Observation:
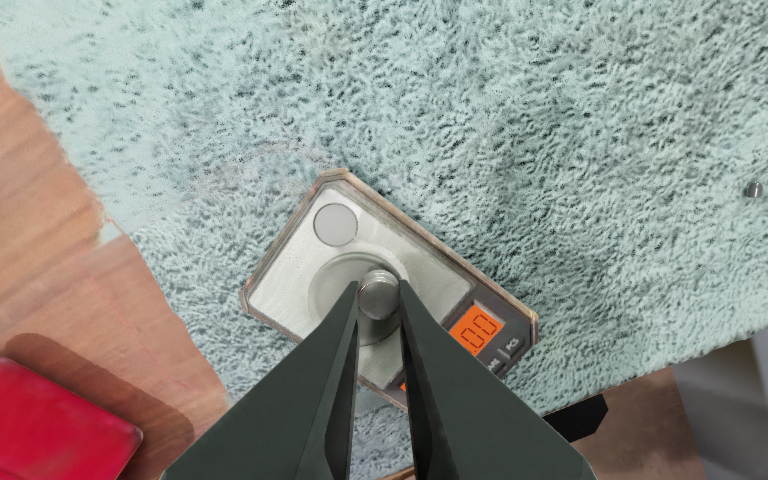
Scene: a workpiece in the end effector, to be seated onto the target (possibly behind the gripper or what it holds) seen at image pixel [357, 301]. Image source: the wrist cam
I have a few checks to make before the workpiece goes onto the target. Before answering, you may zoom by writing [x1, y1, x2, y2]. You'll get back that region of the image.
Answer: [230, 140, 480, 390]
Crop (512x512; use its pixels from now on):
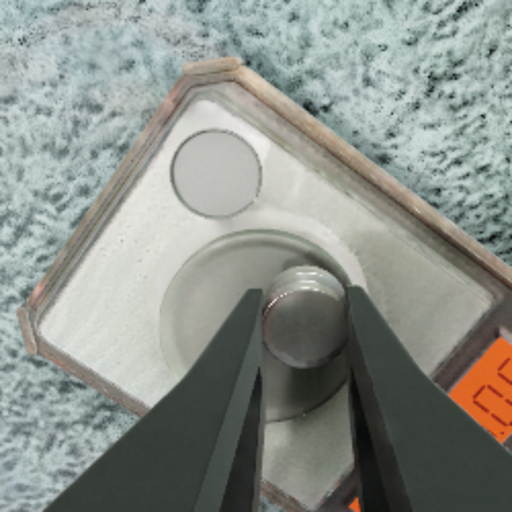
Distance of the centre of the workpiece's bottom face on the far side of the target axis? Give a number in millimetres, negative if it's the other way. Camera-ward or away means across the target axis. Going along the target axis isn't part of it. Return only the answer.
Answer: -11.4
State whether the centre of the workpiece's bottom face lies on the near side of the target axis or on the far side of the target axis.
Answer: near side
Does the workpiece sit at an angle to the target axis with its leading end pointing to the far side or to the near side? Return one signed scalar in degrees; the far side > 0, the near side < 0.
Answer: -3
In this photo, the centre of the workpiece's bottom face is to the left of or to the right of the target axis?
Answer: right
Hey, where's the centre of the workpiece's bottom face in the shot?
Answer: x=305, y=303
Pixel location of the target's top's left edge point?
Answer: x=158, y=320
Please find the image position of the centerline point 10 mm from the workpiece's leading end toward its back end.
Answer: x=304, y=327
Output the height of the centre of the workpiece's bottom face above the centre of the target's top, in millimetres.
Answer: 8.9 mm
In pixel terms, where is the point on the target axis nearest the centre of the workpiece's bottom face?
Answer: x=257, y=350
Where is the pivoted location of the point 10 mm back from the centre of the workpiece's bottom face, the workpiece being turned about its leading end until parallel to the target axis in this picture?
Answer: x=304, y=324
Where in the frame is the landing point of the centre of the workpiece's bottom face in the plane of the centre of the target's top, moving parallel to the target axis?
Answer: x=305, y=287
